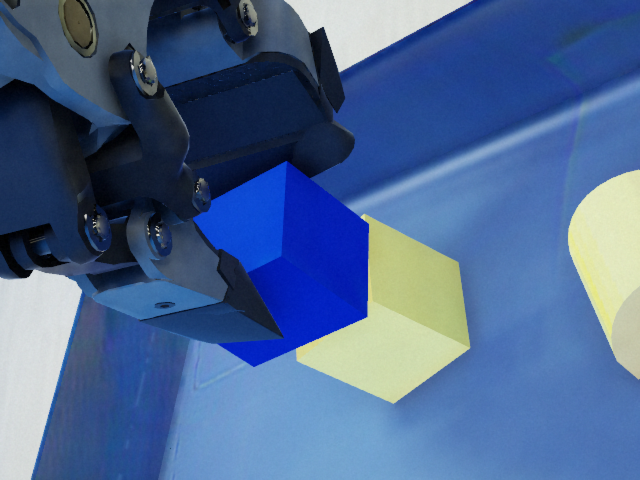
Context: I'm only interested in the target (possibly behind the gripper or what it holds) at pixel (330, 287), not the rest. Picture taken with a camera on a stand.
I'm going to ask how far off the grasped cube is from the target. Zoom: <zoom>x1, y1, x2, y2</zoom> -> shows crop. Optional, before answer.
<zoom>140, 170, 430, 460</zoom>
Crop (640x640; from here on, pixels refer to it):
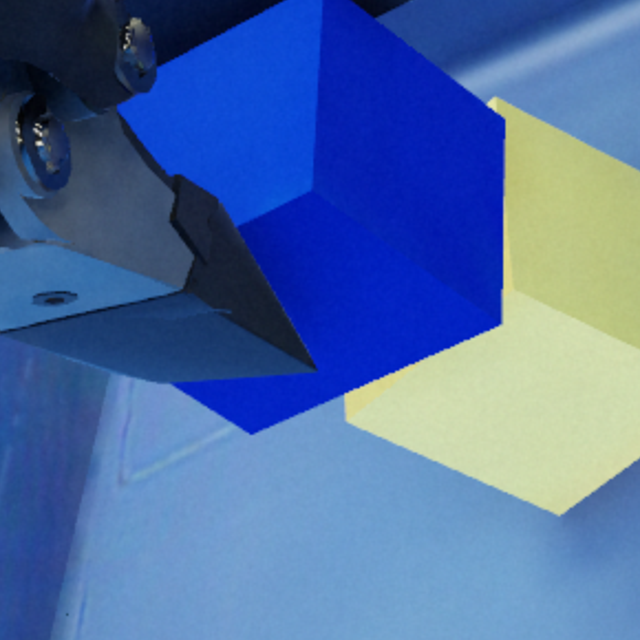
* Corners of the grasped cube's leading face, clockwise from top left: (264, 234), (505, 118), (502, 324), (251, 435)
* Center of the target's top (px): (419, 258)
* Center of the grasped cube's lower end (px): (377, 277)
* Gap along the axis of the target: 4.2 mm
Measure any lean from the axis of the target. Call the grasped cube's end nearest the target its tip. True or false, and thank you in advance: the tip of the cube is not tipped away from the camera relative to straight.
False
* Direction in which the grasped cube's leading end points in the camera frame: [0.65, 0.47, 0.60]
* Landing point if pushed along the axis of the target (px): (407, 292)
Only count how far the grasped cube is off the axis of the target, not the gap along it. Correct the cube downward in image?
No
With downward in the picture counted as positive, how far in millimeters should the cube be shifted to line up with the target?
-3.9 mm
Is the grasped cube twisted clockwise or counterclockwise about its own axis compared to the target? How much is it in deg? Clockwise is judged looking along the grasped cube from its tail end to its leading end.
7 deg clockwise
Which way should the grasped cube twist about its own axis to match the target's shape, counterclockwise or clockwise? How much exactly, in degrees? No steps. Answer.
7 deg counterclockwise
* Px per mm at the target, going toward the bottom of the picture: 9.1
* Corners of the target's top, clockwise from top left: (334, 230), (495, 95), (513, 289), (343, 422)
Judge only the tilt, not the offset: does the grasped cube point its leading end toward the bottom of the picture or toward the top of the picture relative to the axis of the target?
Down
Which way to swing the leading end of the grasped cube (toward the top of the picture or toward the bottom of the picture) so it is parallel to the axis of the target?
Up
